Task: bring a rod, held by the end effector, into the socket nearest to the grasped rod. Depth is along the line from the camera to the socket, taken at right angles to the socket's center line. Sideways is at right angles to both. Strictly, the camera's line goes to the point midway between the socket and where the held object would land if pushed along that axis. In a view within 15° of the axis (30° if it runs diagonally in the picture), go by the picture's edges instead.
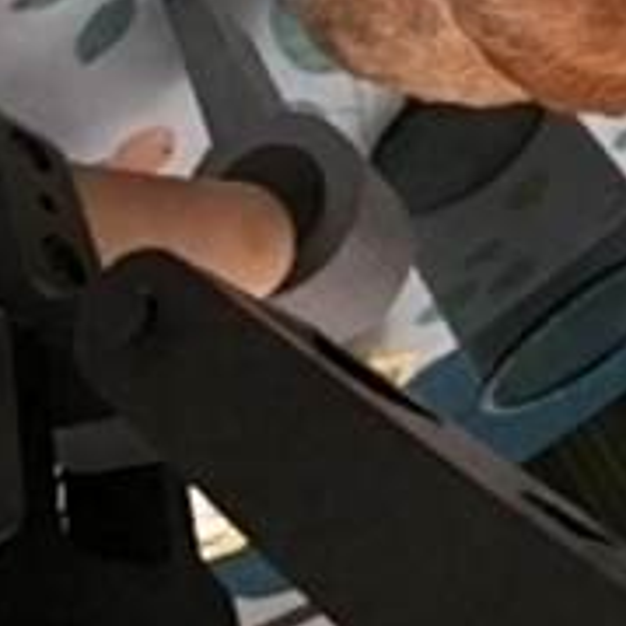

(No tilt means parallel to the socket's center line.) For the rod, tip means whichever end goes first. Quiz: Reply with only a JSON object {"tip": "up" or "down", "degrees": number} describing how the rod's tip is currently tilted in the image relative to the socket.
{"tip": "up", "degrees": 13}
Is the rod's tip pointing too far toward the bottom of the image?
No
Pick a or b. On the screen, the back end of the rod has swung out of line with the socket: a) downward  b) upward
a
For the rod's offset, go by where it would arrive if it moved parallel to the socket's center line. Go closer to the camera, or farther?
Farther.
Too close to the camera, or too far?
Too close.
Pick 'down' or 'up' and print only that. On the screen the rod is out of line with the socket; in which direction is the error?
down
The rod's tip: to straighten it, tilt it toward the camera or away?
Toward, by 16°.
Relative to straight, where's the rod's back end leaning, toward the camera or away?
It's leaning toward the camera.
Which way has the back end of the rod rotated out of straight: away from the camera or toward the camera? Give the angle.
Toward the camera, 16°
